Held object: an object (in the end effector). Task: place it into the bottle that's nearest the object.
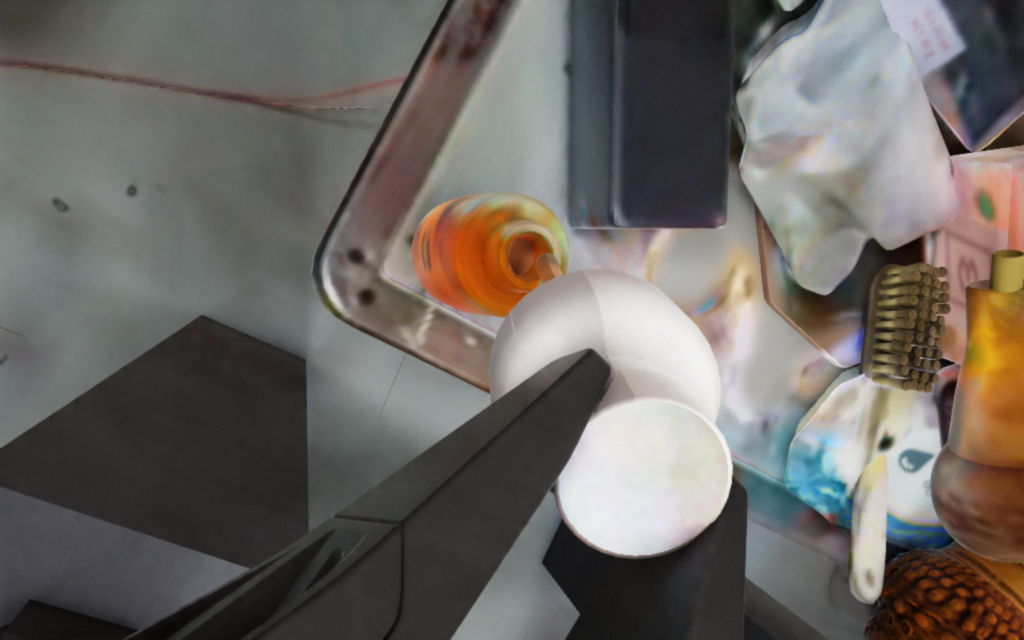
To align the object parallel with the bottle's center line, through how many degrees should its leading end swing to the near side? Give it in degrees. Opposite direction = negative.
13

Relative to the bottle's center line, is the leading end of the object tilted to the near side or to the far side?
far side

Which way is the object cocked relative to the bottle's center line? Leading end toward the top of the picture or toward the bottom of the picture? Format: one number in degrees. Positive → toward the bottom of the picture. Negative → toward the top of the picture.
-10

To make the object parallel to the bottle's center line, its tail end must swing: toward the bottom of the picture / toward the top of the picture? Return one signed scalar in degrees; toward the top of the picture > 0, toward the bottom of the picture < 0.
10

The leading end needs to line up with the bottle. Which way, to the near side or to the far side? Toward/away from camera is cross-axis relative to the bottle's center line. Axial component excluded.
near side

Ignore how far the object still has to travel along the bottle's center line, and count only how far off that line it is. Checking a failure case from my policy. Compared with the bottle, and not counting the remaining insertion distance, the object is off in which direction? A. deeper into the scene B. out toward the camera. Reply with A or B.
A

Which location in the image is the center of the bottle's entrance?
(531, 256)

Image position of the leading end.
(546, 263)

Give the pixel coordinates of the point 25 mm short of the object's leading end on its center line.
(555, 281)

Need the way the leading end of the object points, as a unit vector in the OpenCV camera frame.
[-0.05, -0.27, 0.96]

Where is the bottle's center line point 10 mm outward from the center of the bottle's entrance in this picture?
(541, 257)

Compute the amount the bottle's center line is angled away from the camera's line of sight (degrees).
18

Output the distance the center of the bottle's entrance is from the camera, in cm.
21.7 cm

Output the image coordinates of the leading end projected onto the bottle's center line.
(538, 257)

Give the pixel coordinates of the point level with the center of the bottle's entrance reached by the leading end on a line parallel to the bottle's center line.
(539, 263)
